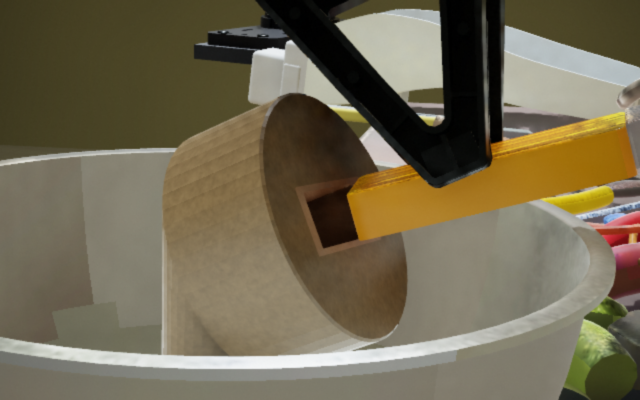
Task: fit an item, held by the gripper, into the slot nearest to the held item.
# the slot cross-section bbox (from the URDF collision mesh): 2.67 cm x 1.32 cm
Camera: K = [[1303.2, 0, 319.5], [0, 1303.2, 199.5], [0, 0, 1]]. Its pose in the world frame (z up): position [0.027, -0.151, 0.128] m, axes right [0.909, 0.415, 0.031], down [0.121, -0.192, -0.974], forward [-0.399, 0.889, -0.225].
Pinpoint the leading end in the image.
(356, 207)

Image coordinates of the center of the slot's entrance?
(339, 214)

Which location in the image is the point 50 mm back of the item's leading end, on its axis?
(571, 157)

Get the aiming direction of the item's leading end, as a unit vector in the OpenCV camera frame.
[-0.94, 0.22, 0.26]

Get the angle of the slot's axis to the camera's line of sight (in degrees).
63°

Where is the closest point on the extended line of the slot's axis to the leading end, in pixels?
(350, 210)

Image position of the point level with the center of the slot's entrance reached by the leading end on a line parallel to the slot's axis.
(346, 212)

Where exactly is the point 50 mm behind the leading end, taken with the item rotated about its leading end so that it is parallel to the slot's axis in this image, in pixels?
(553, 130)

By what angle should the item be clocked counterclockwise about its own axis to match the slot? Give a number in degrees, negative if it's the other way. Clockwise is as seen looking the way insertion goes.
-11

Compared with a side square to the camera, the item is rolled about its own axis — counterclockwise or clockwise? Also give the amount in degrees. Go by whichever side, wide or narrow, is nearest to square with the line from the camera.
counterclockwise, 10°

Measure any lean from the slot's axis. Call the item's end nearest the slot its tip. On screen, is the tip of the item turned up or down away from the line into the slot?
up

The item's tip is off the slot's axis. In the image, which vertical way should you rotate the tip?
Down

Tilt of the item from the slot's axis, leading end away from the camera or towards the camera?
towards

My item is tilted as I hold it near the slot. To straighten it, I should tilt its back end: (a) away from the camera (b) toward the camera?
b

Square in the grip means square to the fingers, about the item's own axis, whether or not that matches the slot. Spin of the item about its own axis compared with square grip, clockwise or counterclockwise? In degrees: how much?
counterclockwise, 19°

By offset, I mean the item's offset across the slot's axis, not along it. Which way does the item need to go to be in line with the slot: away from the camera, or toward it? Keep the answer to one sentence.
It needs to go toward the camera.

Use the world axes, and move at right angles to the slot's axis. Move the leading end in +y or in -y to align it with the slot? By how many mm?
-y, 3.4 mm

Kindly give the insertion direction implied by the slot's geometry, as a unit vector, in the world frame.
[-0.89, 0.00, -0.45]

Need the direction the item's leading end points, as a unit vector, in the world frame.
[-0.93, -0.20, -0.31]

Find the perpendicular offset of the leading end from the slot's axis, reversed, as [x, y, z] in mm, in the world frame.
[-0.1, -3.4, 0.1]
